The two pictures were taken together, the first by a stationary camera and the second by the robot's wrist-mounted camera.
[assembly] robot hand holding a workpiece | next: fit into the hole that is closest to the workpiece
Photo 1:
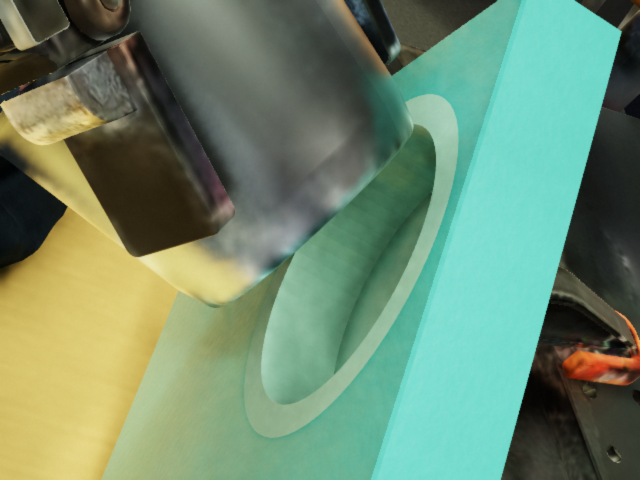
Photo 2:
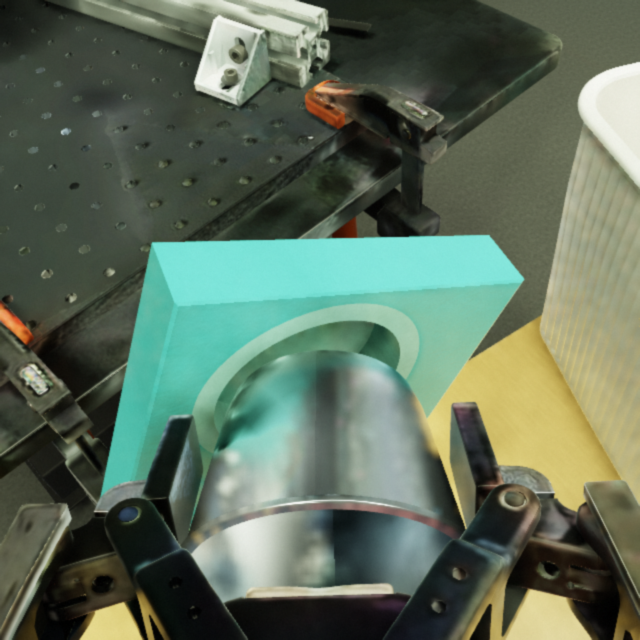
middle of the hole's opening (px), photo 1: (343, 261)
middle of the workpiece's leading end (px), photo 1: (316, 219)
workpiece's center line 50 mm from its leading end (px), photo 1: (151, 39)
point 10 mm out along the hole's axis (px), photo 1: (304, 240)
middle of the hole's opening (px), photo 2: (310, 389)
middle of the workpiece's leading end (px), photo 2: (324, 405)
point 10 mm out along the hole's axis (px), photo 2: (321, 413)
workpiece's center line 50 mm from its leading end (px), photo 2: (327, 556)
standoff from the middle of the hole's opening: 0.0116 m
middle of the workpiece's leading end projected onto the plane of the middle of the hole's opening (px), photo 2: (310, 377)
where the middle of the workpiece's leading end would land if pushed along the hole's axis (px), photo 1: (361, 244)
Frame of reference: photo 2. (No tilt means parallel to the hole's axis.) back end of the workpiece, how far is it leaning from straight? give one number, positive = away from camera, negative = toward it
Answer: -11°
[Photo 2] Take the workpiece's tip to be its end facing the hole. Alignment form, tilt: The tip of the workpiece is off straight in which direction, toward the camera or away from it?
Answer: The tip is off straight by 11° away from the camera.
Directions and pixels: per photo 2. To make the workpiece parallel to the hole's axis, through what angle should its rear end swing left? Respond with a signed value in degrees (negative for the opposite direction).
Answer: -20
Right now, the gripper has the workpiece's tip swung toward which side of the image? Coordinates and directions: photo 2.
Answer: Right
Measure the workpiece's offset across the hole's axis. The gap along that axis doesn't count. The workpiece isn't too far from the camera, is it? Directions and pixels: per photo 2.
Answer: No, it isn't.
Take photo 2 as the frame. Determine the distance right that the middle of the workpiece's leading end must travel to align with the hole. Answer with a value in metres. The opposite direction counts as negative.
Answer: -0.0018
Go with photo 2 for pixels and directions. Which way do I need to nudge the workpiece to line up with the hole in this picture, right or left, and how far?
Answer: Left, 1.8 mm
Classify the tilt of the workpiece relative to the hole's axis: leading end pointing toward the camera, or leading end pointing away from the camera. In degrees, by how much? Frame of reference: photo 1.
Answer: toward, 13°
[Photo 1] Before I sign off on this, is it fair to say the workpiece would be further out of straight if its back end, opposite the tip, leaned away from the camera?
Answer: Yes
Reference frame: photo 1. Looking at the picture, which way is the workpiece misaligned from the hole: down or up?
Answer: Up
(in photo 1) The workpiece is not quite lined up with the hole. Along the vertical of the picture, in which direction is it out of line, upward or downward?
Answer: Upward
